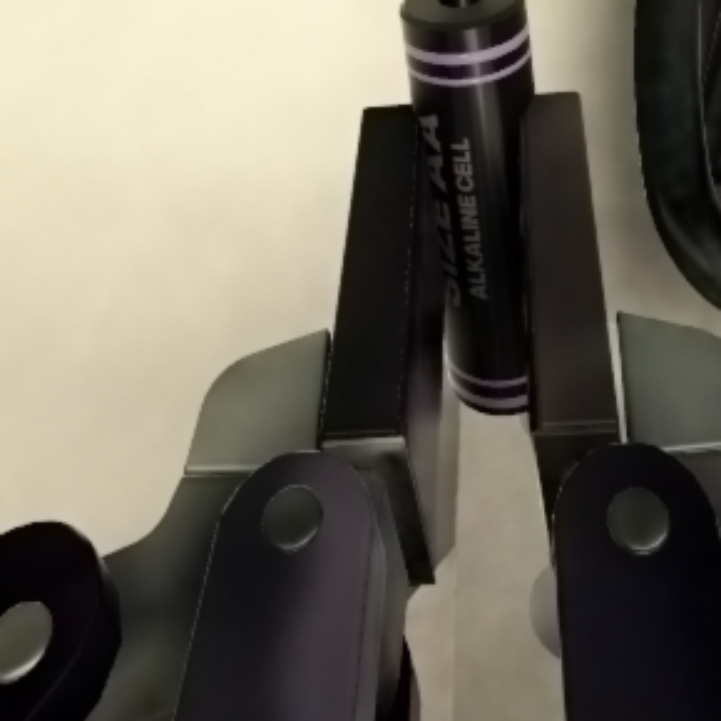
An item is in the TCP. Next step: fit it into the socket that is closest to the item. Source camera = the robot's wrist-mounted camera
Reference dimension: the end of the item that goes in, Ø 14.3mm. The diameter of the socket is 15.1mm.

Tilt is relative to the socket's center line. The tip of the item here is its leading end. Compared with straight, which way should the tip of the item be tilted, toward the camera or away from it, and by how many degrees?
Toward the camera, 5°
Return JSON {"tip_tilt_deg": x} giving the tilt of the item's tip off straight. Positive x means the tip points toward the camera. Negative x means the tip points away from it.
{"tip_tilt_deg": -5}
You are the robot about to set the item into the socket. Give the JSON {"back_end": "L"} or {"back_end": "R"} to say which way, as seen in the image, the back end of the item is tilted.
{"back_end": "L"}
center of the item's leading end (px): [506, 371]
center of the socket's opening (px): [588, 607]
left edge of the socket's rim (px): [528, 608]
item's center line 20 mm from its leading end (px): [488, 227]
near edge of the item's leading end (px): [507, 420]
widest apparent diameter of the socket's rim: 123 px
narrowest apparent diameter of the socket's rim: 113 px
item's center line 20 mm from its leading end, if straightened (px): [497, 218]
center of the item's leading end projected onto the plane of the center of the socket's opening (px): [521, 612]
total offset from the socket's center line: 8.5 mm
